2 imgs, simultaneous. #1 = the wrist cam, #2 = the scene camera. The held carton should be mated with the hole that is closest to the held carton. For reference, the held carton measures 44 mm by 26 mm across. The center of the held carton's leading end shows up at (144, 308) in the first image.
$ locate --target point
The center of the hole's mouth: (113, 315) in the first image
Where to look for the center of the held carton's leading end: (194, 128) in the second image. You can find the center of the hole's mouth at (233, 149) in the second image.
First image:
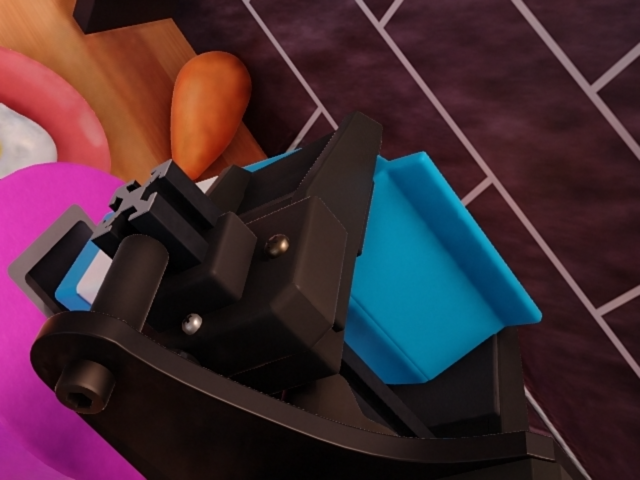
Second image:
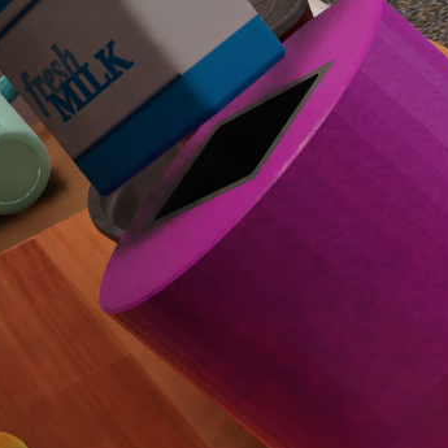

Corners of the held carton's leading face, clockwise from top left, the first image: (105, 211), (222, 317), (182, 401), (49, 296)
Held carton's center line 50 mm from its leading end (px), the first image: (294, 280)
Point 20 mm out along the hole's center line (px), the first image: (170, 288)
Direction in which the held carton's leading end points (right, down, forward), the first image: [-0.76, 0.17, 0.63]
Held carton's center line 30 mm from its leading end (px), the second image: (100, 10)
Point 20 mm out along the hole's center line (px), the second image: (159, 84)
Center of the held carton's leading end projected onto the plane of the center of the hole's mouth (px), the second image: (226, 155)
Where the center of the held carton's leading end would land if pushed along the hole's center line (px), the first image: (121, 319)
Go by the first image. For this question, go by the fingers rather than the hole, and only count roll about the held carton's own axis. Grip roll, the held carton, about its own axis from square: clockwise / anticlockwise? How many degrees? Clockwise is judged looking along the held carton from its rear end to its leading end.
Anticlockwise, 1.0°
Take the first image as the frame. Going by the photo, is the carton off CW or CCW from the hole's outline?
It's off 12.7° CCW.
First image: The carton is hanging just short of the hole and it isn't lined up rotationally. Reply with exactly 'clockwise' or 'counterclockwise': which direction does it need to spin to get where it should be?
clockwise
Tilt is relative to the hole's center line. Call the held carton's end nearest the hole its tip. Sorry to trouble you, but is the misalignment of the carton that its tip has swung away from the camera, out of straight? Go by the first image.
Yes
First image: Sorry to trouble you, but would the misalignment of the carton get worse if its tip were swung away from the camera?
Yes
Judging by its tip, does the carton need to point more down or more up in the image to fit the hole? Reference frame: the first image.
down
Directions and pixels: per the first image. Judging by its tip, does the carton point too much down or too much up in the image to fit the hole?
up
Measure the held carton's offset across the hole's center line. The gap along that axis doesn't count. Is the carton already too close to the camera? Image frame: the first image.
No
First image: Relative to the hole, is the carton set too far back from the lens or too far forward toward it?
Too far back from the lens, 1.8 mm.
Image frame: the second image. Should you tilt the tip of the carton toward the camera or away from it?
away
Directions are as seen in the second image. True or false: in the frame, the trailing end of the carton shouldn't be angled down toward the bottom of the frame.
False
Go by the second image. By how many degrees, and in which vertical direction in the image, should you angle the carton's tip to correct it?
10.5° up
